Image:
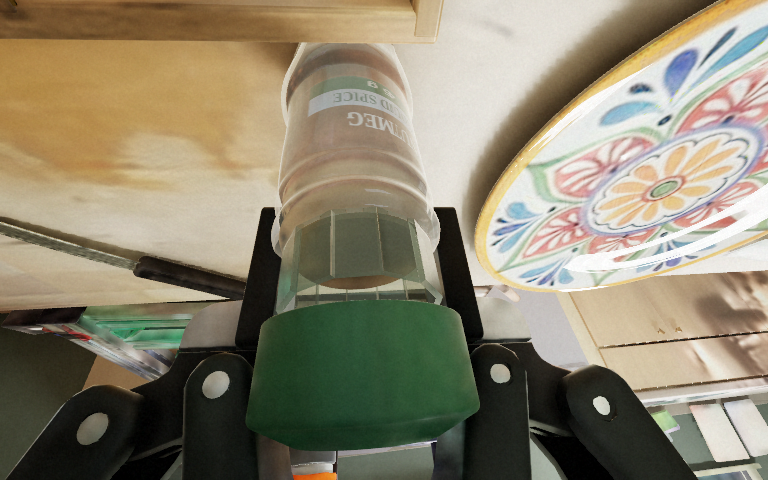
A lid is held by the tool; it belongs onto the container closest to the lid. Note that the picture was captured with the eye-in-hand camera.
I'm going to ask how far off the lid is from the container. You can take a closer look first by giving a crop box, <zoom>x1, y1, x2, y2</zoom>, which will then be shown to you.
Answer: <zoom>210, 160, 530, 480</zoom>
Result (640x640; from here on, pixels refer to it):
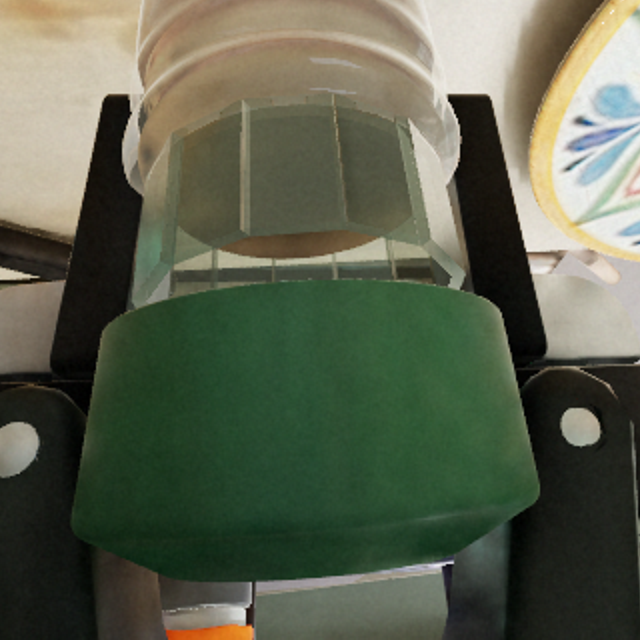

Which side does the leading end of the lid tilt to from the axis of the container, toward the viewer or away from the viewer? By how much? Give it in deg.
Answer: 8° toward

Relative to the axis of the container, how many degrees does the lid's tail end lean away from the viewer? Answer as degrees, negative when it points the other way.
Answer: +8

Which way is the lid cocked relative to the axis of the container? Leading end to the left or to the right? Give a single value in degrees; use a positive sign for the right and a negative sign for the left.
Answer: +1

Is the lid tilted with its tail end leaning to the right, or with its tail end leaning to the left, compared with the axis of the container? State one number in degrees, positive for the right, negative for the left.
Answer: -1

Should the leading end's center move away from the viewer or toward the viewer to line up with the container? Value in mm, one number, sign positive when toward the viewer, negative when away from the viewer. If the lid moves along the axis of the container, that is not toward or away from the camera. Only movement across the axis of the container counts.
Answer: 0.0

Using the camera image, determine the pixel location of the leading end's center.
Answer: (306, 334)

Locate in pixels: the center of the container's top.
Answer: (303, 304)

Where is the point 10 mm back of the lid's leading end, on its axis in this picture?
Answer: (310, 440)

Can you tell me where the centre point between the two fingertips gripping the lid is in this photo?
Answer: (303, 126)

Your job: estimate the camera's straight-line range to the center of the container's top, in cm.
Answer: 6.7 cm

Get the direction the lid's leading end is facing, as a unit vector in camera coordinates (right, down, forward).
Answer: [-0.06, -0.88, 0.46]

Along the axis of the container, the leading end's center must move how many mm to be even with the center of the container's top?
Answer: 3.3 mm

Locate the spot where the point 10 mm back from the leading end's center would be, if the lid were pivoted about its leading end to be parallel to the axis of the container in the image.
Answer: (312, 438)

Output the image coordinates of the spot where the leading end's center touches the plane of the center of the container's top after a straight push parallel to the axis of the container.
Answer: (305, 304)

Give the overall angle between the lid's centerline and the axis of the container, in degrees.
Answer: 9
